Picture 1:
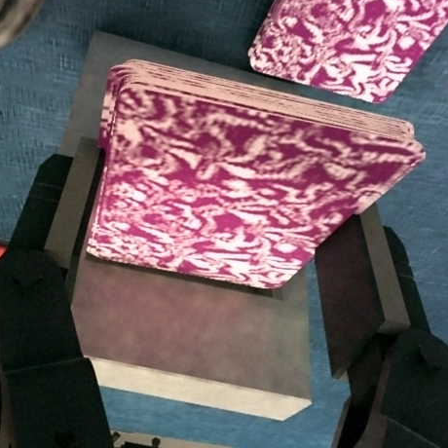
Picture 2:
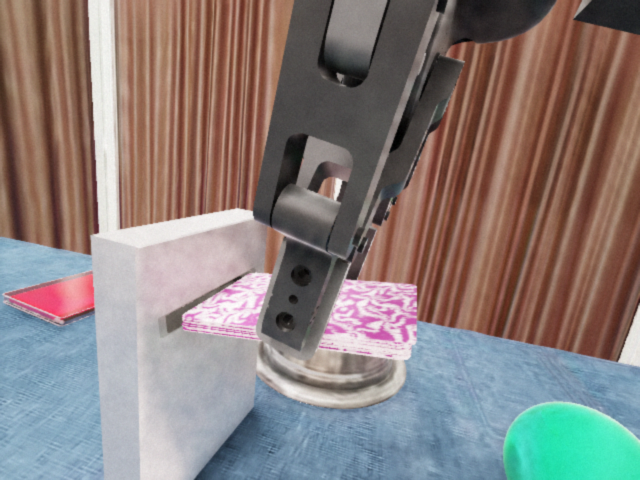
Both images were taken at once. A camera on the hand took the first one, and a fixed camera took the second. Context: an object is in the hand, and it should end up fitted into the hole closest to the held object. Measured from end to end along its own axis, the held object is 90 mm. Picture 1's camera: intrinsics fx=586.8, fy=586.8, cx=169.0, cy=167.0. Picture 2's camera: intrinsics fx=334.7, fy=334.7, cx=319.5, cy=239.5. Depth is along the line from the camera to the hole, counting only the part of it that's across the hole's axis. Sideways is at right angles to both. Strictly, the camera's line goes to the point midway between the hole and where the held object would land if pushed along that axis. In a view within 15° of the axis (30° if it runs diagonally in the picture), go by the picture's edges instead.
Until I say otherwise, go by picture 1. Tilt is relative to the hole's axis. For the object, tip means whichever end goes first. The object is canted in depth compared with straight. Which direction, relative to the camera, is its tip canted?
Away from the camera
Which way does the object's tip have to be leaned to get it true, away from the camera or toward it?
Toward
